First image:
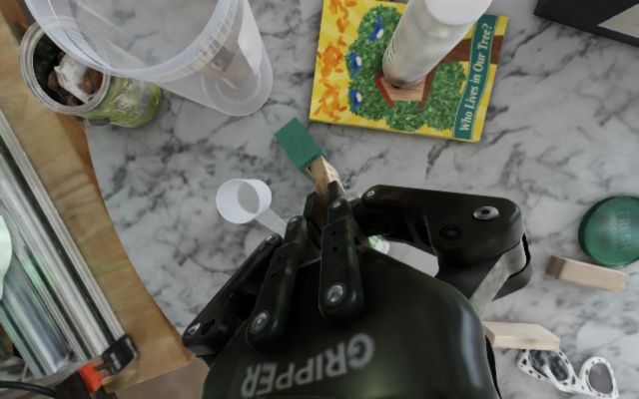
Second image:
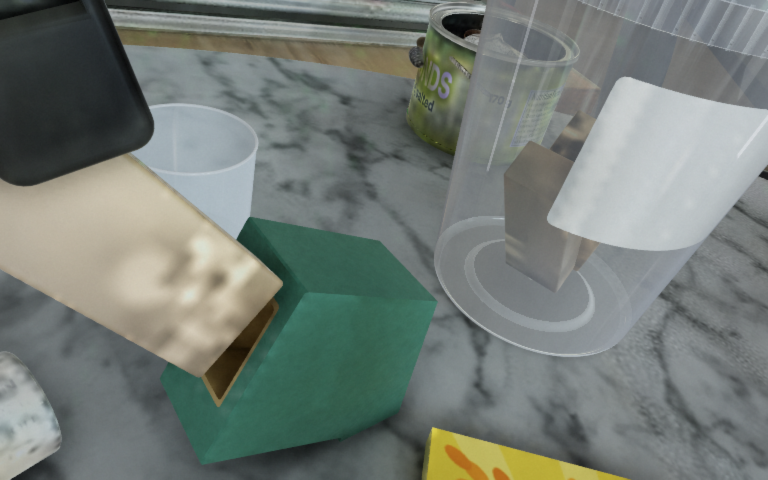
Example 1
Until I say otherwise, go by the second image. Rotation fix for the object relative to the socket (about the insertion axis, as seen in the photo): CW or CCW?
CW
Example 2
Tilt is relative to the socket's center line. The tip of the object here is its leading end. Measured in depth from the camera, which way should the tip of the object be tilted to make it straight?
Toward the camera
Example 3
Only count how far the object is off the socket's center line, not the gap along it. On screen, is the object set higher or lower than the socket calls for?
higher
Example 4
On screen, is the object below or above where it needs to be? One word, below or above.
above
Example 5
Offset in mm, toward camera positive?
10.3 mm
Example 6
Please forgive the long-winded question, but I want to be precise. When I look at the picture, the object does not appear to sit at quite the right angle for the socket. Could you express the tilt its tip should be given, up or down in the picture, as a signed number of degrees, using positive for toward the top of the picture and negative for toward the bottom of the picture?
+26°
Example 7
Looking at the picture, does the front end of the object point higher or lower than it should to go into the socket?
lower
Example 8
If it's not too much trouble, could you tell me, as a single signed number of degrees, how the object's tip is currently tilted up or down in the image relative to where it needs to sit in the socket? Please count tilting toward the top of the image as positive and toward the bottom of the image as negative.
-26°
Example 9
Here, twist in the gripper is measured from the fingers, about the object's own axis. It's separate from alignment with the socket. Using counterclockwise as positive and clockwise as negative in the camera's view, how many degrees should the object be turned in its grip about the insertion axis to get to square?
-8°
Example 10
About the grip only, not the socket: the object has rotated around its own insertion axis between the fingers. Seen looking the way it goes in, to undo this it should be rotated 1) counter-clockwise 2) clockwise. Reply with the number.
2
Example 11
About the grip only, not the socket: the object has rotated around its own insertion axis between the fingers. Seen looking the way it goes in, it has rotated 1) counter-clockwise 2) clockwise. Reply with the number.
1
